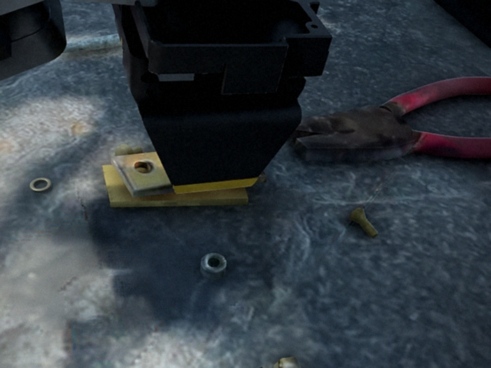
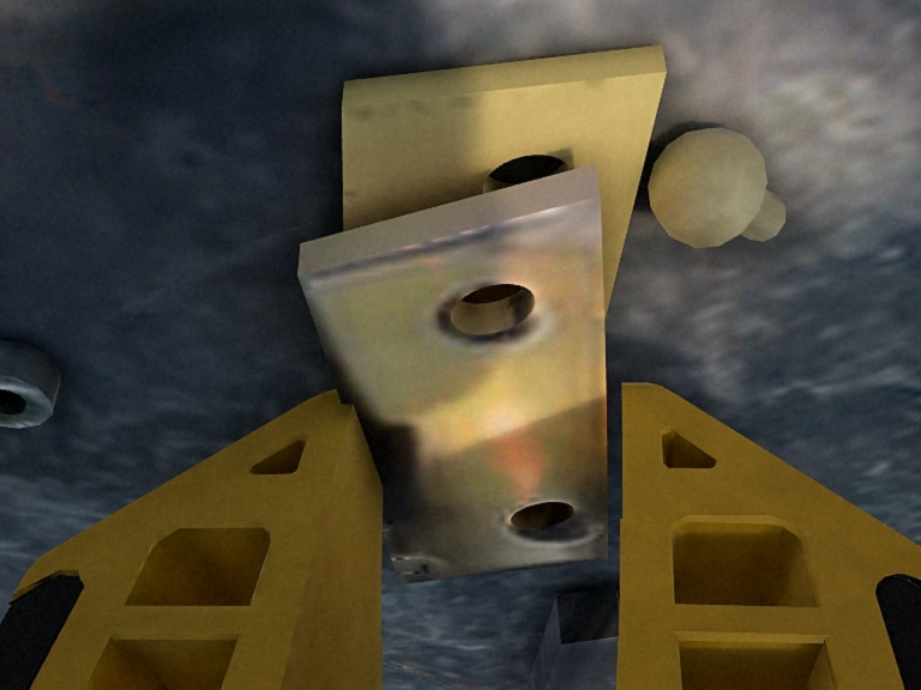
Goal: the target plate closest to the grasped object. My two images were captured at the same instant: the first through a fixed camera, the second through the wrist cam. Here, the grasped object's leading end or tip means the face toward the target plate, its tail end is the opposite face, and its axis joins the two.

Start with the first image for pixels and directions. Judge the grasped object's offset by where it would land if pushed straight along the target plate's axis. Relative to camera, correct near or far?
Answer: Near

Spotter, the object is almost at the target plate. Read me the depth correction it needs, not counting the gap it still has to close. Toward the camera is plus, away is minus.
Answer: +1 mm

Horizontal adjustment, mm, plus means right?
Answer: -7 mm
